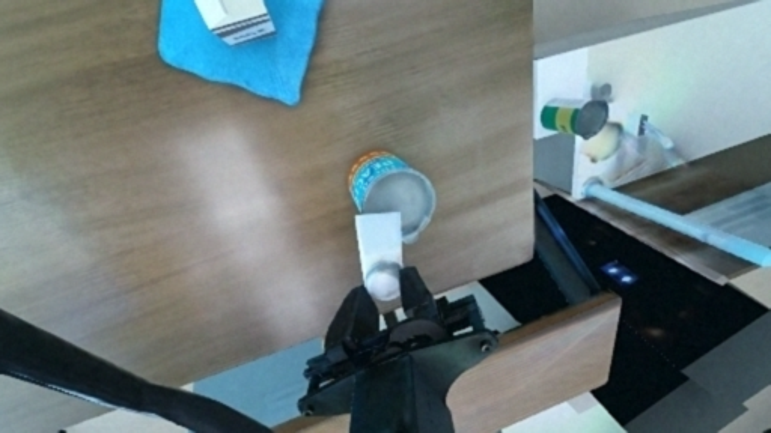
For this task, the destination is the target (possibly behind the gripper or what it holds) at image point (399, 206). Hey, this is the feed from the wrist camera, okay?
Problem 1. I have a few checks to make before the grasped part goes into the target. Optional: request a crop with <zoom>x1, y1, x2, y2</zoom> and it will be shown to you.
<zoom>260, 110, 480, 330</zoom>
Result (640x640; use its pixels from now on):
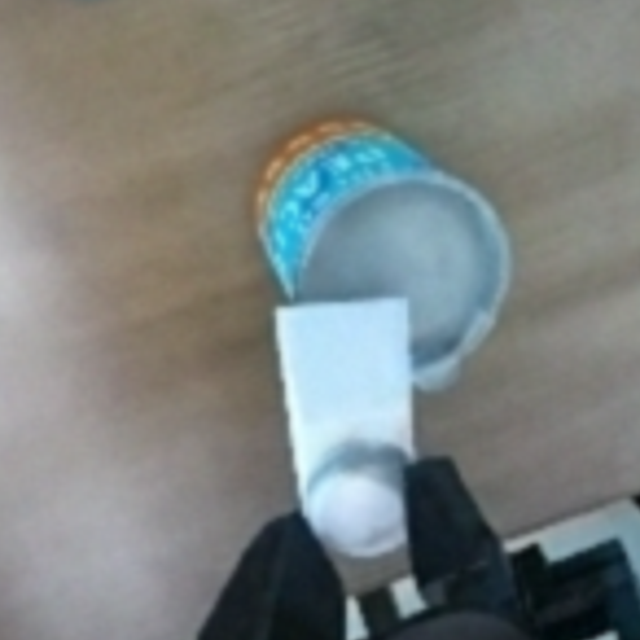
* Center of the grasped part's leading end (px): (343, 352)
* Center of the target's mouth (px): (404, 282)
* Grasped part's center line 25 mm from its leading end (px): (350, 397)
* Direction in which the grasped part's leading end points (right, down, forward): [-0.09, -0.44, 0.90]
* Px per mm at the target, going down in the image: 3.2
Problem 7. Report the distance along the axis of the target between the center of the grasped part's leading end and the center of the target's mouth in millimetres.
Unclear from this far: probably 0 to 25 mm. A closer look would help.
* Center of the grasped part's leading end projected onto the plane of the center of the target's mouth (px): (339, 344)
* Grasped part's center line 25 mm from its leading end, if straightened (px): (366, 392)
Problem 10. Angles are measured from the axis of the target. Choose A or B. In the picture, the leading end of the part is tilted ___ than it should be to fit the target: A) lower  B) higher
B
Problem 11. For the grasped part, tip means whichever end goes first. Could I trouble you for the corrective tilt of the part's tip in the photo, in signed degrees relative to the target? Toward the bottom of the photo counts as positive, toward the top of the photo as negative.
+2°
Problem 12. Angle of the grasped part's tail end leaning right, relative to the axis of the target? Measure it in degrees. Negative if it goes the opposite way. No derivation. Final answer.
-9
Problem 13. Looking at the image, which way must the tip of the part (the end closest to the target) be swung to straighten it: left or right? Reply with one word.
left
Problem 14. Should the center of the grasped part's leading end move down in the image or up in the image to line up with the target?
Up
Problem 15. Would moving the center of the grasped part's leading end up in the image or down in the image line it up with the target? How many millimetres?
18 mm up
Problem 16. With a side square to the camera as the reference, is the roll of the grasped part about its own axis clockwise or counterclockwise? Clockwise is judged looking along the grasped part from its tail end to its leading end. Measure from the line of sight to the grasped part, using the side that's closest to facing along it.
Clockwise
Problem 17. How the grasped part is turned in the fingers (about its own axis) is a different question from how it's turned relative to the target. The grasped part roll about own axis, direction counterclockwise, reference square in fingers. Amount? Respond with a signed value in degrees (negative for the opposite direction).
-25
